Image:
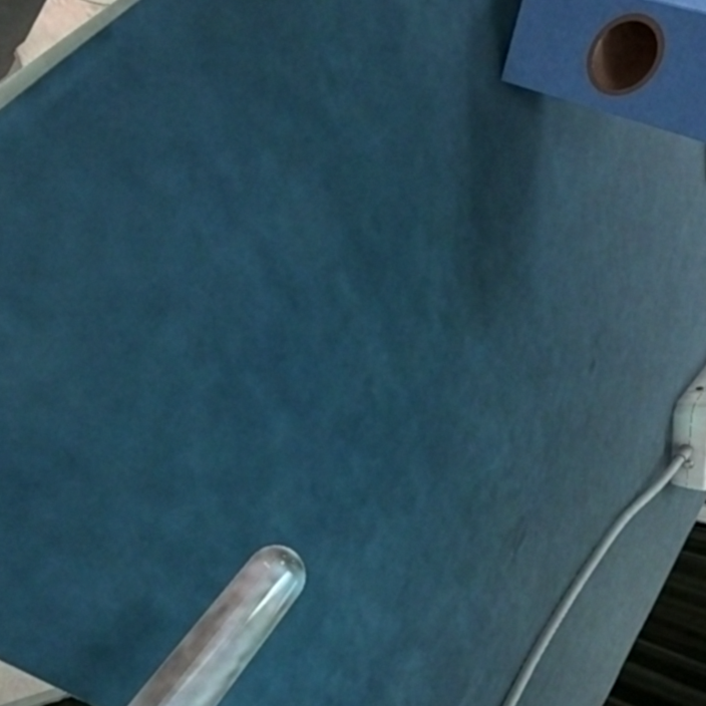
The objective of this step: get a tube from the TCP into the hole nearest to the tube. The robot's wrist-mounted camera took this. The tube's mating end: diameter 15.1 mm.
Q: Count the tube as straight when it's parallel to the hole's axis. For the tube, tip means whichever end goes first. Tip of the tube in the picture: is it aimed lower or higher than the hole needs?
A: lower

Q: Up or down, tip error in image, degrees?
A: Down 15°

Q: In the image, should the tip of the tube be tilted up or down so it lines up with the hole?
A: up

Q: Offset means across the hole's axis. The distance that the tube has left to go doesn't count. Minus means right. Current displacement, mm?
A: -4.0 mm
